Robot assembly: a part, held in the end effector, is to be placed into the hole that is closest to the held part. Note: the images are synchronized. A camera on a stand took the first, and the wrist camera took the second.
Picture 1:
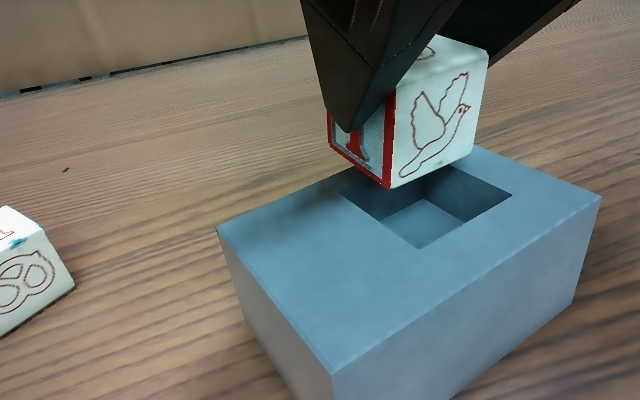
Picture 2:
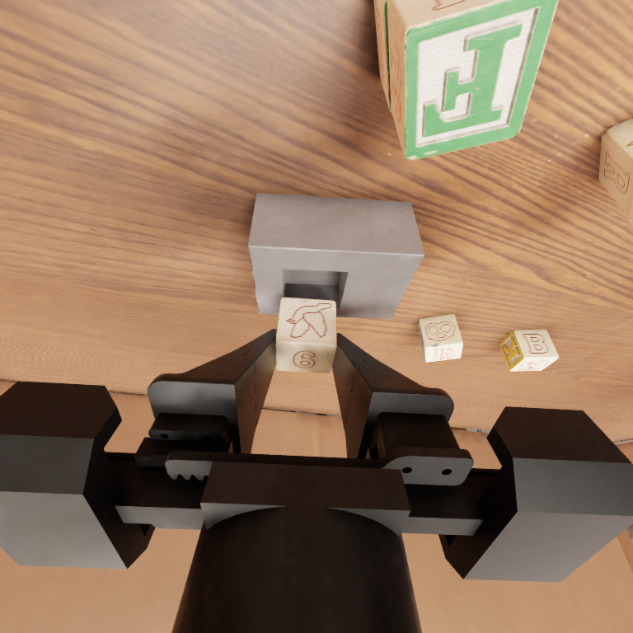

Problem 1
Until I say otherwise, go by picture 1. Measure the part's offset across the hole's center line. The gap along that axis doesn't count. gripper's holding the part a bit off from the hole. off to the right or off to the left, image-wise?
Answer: to the left

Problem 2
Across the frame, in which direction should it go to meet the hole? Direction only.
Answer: right

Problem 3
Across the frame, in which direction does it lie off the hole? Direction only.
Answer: left

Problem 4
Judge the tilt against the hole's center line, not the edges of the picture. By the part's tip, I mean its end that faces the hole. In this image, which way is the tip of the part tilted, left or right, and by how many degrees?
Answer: Left, 4 degrees

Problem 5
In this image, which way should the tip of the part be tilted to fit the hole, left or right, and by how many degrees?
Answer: Right, 4 degrees

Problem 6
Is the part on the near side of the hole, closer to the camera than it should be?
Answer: No

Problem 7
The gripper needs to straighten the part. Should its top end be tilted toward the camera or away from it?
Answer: away

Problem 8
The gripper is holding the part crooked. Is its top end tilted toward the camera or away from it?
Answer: toward
